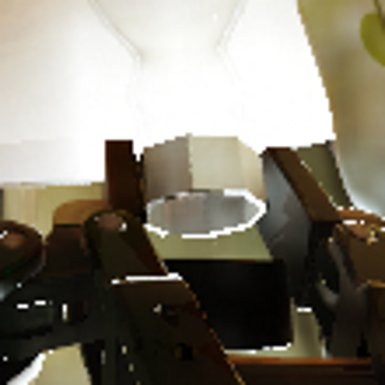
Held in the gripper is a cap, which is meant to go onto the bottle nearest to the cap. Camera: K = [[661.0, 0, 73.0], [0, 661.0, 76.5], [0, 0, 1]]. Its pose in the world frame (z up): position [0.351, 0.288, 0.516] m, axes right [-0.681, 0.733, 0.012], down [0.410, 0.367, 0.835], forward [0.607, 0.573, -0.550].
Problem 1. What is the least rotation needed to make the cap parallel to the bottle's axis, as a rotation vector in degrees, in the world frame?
[11, -14, 0]
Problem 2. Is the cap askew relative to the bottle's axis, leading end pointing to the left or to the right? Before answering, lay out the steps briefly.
Leading end at (206, 258)
10 mm back along its center line: (207, 305)
If it were straight, that would be at (211, 303)
The difference has a component of 4.1 px to the left
At about 4.65 px/mm, that's 4.1 / 4.65 = 0.9 mm
Its back end leans asin(0.9 / 10) = 5° that way, so its leading end points to the right
Answer: Right
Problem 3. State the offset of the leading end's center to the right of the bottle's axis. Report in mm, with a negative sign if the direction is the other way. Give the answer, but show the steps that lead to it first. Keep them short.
Leading end at (206, 258), bottle at (202, 215)
Gap along the axis ≈ 10.1 mm
Pushed straight on, it lands at (200, 215)
Its miss has a component of 1.5 px to the left
Scale that way ≈ 4.36 px/mm
Offset = 1.5 / 4.36 = 0.3 mm
Answer: -0.3
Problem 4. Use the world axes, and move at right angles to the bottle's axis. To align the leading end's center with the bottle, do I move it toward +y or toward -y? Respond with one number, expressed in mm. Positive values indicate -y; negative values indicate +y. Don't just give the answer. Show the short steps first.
Move to the right ≈ 0.3 mm, along [-0.82, 0.58, 0.00]
Move away from the viewer ≈ -0.1 mm, along [0.58, 0.82, 0.00]
y: 0.3 × 0.58 + -0.1 × 0.82 = 0.1 mm
Answer: -0.1
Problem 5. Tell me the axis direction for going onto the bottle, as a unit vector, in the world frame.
[0.00, 0.00, -1.00]
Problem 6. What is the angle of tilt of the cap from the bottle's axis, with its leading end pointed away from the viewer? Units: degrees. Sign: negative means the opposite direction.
-17
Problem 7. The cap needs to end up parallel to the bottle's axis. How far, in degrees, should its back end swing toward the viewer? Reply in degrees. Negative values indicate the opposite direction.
17
